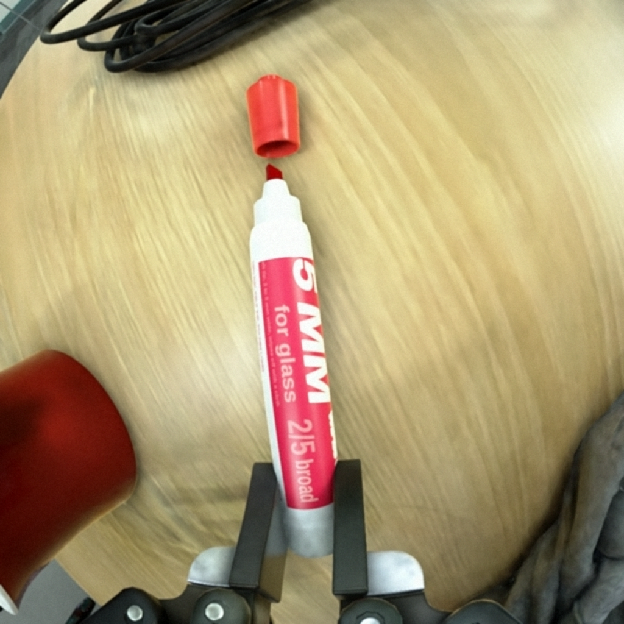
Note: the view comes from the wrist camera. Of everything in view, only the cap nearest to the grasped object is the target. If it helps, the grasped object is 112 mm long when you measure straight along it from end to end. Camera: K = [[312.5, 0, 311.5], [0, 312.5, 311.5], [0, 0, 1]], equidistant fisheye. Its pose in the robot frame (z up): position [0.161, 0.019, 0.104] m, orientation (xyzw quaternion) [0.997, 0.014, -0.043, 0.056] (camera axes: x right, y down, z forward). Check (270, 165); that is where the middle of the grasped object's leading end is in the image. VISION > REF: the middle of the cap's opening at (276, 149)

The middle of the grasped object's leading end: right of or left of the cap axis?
Left
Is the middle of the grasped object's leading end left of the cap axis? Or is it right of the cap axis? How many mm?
2.3 mm left
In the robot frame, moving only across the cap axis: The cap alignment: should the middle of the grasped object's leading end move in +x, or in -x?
+x
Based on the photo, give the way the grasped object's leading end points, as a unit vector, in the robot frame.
[-0.15, 0.97, -0.18]
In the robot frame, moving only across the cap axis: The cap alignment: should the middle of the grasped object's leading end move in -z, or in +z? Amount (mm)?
7.9 mm -z
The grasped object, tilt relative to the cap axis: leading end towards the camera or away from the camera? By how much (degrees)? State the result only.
10° away
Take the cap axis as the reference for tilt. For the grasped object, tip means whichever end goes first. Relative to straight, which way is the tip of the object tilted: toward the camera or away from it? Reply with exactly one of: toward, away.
away
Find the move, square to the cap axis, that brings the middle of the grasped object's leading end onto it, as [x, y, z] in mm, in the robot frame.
[0.9, 0.1, -7.9]
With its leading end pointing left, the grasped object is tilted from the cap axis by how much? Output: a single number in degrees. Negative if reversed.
-1
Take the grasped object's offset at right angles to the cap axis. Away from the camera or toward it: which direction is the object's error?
Toward the camera.
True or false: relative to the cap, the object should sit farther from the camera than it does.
True
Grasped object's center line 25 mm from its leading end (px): (277, 244)
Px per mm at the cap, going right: 3.1
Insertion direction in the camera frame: [-0.11, -0.99, -0.10]
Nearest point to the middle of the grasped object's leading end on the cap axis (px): (279, 173)
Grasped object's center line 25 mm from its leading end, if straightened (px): (279, 247)
